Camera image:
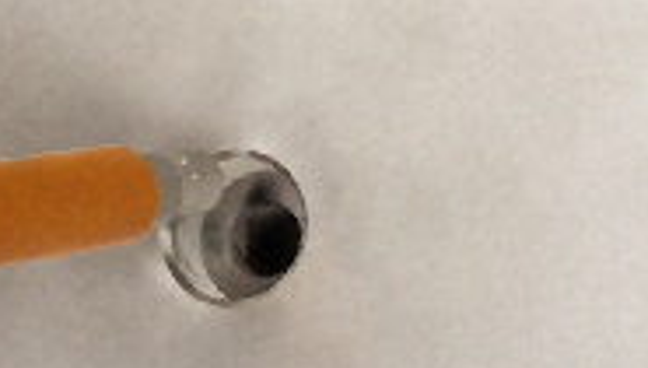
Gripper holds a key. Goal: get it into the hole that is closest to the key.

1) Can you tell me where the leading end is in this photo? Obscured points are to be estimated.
(205, 179)

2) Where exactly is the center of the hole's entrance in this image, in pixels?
(233, 227)

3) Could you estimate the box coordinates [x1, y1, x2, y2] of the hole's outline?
[167, 156, 300, 300]

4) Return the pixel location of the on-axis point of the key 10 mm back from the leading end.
(129, 191)

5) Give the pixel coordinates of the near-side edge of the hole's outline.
(296, 251)

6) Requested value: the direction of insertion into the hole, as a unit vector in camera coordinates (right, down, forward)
[0.32, 0.17, 0.93]

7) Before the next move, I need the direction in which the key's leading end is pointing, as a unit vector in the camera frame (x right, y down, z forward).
[0.50, -0.08, 0.86]

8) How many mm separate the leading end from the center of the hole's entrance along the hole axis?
3 mm

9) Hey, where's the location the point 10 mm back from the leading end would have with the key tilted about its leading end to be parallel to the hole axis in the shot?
(151, 159)

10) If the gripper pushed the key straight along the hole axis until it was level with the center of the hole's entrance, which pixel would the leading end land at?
(221, 186)

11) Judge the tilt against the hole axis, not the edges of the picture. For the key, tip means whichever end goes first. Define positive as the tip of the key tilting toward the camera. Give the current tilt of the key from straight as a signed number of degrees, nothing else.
6

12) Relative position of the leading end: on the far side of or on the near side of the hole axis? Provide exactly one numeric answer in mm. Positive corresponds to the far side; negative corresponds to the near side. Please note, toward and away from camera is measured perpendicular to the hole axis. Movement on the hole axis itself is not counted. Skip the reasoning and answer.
+2

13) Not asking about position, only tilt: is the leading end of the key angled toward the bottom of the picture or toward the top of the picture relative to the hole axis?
Up

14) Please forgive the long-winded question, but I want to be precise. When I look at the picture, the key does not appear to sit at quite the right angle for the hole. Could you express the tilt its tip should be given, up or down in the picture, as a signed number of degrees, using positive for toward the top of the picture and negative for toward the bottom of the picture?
-17°

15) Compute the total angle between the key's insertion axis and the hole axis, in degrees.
18
